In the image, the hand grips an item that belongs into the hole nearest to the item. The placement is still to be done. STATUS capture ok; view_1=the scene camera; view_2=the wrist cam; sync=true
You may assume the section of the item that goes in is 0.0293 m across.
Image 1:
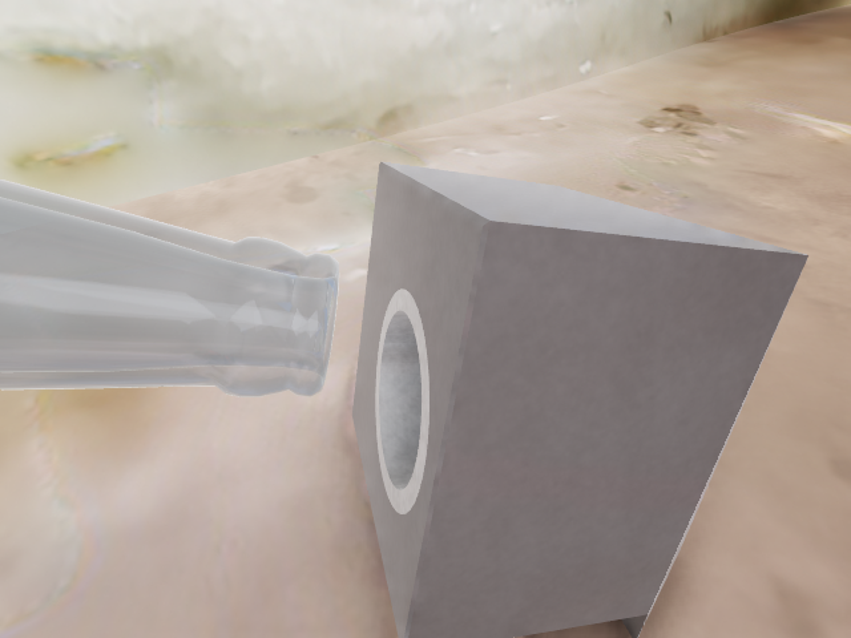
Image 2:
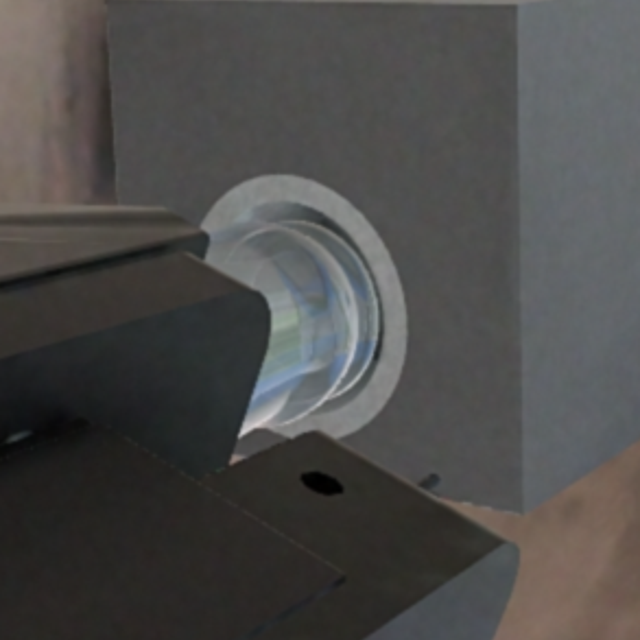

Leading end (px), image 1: (330, 326)
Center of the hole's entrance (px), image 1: (396, 397)
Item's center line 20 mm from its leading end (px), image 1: (219, 312)
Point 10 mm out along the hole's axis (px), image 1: (346, 397)
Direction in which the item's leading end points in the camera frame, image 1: [0.96, 0.13, 0.25]
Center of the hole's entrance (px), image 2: (292, 309)
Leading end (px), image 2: (306, 309)
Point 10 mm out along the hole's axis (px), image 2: (254, 323)
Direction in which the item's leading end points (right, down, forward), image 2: [0.52, -0.11, 0.85]
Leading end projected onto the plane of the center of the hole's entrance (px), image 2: (358, 290)
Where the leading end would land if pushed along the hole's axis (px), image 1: (400, 329)
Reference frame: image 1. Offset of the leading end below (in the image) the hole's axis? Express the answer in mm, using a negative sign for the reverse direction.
-13.7
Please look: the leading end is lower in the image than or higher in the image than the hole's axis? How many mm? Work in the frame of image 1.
13.7 mm higher
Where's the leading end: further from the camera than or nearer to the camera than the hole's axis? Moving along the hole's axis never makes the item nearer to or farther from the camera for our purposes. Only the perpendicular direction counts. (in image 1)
Nearer
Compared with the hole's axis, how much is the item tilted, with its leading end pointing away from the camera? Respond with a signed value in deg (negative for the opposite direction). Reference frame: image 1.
-2
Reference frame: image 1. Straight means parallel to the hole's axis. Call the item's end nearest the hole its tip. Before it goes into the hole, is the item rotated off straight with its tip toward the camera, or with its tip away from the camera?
It's rotated with its tip toward the camera.
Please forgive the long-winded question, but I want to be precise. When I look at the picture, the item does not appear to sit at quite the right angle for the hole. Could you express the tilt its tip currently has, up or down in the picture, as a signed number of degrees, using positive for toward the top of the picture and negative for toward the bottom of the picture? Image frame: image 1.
-5°
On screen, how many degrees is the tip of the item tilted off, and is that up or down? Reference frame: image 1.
5°, down
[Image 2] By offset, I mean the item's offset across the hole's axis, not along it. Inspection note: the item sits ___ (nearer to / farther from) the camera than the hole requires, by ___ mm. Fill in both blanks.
Nearer to, 13.8 mm
